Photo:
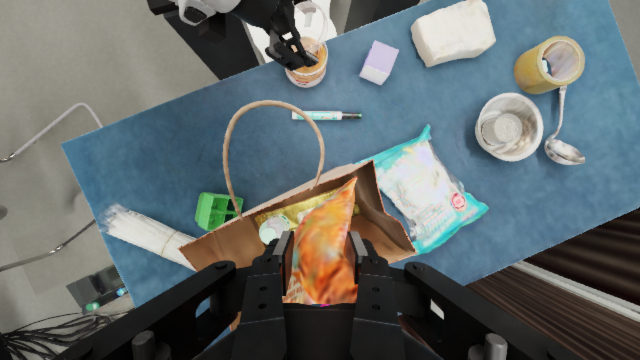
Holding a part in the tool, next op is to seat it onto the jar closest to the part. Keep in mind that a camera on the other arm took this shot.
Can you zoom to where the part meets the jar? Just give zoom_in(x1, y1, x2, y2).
zoom_in(250, 0, 380, 130)
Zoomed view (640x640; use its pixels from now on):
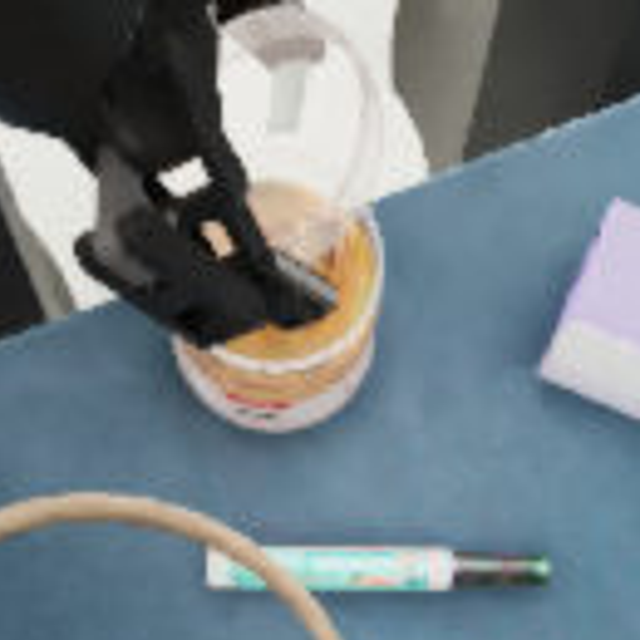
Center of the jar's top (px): [272, 255]
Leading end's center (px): [272, 160]
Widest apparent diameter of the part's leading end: 265 px
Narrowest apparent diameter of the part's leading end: 198 px
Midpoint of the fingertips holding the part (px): [320, 190]
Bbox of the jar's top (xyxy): [160, 144, 383, 367]
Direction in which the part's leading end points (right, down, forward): [0.41, -0.02, 0.91]
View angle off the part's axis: 40°
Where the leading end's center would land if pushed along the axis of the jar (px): [273, 198]
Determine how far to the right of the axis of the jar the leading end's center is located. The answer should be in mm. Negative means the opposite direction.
0.6
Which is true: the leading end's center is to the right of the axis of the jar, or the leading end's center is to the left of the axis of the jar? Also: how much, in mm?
0.6 mm right
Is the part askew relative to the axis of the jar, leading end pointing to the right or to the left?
Right
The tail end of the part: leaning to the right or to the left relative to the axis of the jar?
Left
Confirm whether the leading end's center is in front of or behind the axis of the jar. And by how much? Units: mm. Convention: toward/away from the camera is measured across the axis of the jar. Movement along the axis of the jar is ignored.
20.6 mm behind
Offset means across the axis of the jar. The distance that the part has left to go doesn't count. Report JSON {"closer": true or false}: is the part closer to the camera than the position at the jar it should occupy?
{"closer": false}
